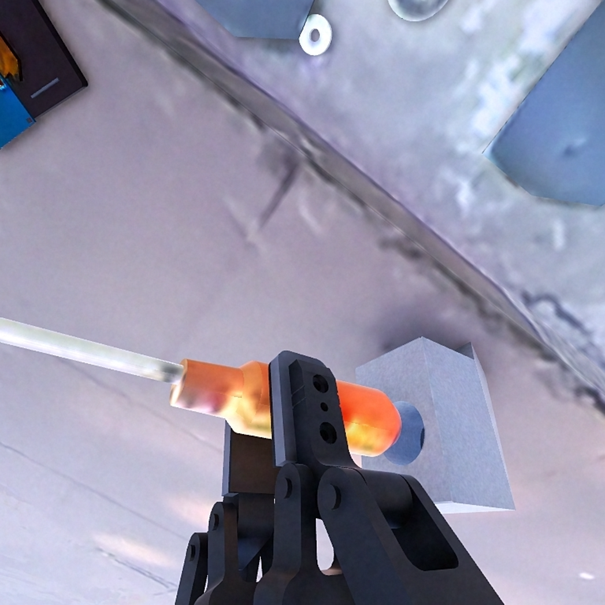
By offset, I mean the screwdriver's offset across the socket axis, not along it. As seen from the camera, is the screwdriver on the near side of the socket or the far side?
near
